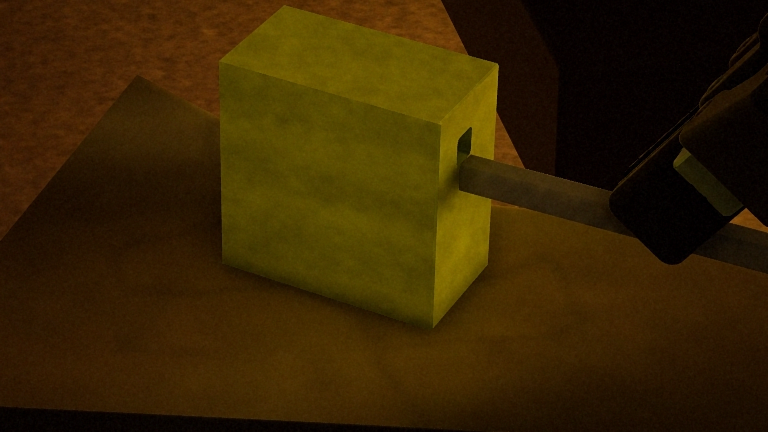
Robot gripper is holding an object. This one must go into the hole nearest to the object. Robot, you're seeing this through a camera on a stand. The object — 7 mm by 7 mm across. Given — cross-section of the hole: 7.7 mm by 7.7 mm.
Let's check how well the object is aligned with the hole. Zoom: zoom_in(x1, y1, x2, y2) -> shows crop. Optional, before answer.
zoom_in(400, 80, 580, 260)
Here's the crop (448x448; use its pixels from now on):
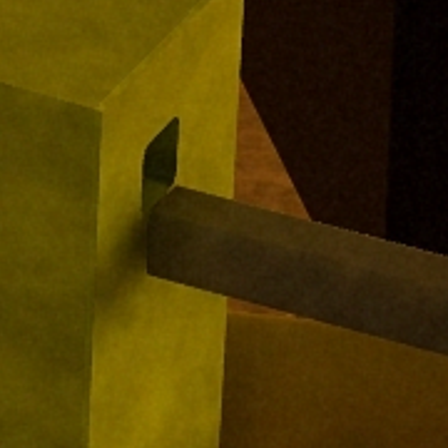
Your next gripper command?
Move the object 5.7 mm up in the image and 1.8 mm towards the camera. Then guide it straight in.
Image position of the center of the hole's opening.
(159, 165)
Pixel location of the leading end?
(163, 230)
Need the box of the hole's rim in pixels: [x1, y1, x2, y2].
[140, 111, 179, 219]
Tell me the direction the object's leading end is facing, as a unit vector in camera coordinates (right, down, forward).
[-0.89, -0.25, 0.38]
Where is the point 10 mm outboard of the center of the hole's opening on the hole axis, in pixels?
(257, 193)
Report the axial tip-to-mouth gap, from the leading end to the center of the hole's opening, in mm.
1.5 mm
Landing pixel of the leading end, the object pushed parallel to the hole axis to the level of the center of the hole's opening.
(149, 226)
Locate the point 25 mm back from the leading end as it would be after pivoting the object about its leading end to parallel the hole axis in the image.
(408, 302)
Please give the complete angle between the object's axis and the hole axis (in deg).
1.5°
